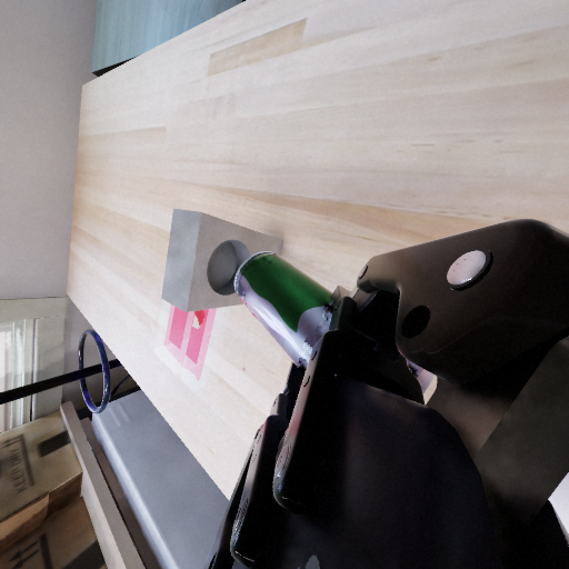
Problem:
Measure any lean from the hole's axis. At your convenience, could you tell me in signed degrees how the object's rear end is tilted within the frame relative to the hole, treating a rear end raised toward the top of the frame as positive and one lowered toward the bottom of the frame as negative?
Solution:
-17°

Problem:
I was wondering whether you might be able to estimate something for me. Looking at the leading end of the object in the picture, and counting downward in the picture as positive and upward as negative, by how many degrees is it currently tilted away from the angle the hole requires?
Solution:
-17°

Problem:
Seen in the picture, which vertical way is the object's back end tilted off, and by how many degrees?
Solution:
Down, 17°

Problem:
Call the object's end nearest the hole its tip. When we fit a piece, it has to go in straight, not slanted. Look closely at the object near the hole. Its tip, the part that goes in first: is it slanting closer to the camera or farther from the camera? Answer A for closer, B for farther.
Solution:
B

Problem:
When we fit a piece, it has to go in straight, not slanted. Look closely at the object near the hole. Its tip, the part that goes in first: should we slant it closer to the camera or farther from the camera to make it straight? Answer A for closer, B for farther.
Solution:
A
